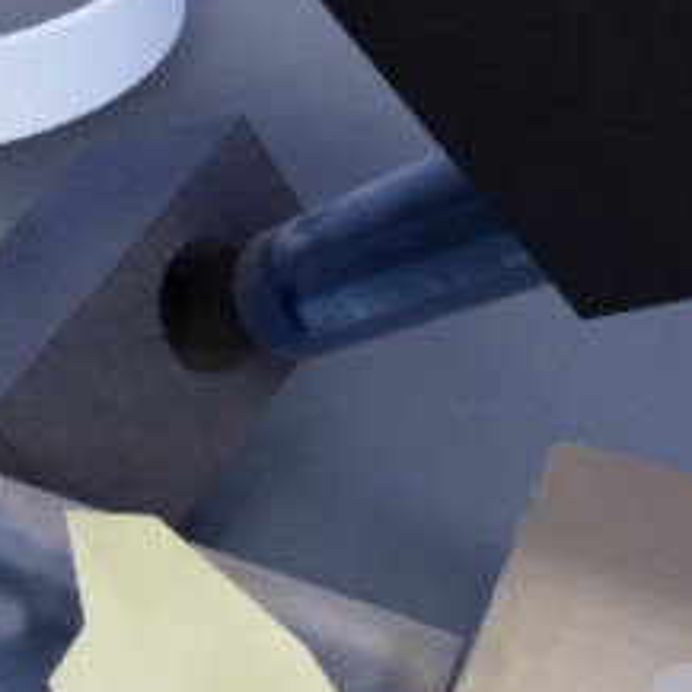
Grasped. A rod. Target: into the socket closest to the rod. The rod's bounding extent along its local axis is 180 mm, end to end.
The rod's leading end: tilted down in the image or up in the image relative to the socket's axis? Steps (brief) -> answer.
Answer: Leading end at (290, 295)
20 mm back along its center line: (420, 245)
If it were straight, that would be at (456, 281)
The difference has a component of 39.0 px up in the image
At about 10.91 px/mm, that's 39.0 / 10.91 = 3.6 mm
Its rear end leans asin(3.6 / 20) = 10° that way, so its leading end points down in the image
Final answer: down
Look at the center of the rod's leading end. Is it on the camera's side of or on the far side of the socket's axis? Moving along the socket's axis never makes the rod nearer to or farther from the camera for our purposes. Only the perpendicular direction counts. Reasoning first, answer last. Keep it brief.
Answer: Leading end at (290, 295), socket at (212, 307)
Gap along the axis ≈ 4.3 mm
Pushed straight in, it lands at (260, 298)
Its miss has a component of 48.7 px away from the camera
Scale that way ≈ 6.93 px/mm
Offset = 48.7 / 6.93 = 7.0 mm
Final answer: far side
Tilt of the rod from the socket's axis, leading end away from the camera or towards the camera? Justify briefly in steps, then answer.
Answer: Leading end at (290, 295)
20 mm back along its center line: (420, 245)
If it were straight, that would be at (456, 281)
The difference has a component of 26.2 px towards the camera
At about 7.19 px/mm, that's 26.2 / 7.19 = 3.6 mm
Its rear end leans asin(3.6 / 20) = 10° that way, so its leading end points away from the camera
Final answer: away
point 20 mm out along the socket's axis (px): (367, 295)
